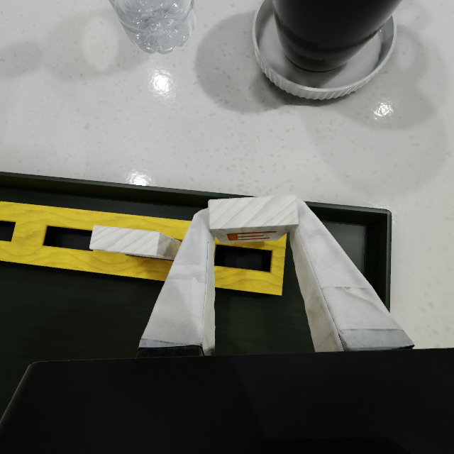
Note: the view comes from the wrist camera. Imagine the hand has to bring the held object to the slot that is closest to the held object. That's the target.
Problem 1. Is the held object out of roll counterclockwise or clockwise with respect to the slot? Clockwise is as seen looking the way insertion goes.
Counterclockwise
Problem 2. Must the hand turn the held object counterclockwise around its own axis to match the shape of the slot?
No
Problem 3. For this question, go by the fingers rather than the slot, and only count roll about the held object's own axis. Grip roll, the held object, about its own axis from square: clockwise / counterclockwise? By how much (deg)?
0°
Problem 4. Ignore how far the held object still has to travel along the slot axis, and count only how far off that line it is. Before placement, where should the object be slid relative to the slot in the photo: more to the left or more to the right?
It should be slid more to the left.
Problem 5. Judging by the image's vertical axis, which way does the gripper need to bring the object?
Down
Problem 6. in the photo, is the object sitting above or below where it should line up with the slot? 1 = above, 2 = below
1
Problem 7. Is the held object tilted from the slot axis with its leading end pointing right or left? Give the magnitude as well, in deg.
Left, 1°
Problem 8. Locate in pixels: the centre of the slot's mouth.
(242, 257)
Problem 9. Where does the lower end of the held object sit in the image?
(248, 231)
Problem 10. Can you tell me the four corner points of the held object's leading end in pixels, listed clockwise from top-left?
(219, 223), (276, 220), (278, 240), (220, 243)
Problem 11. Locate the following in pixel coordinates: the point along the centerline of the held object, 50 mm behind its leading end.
(252, 215)
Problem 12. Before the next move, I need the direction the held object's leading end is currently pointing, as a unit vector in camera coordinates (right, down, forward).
[0.05, 0.15, 0.99]
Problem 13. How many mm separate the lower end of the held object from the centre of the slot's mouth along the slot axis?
Unclear from nearly end-on: about 11 to 28 mm. A look from the side would help.
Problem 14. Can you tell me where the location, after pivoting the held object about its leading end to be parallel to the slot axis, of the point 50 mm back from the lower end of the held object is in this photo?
(250, 213)
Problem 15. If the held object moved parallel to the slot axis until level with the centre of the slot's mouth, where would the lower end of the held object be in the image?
(248, 234)
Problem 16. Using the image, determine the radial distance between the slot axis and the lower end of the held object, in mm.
15 mm
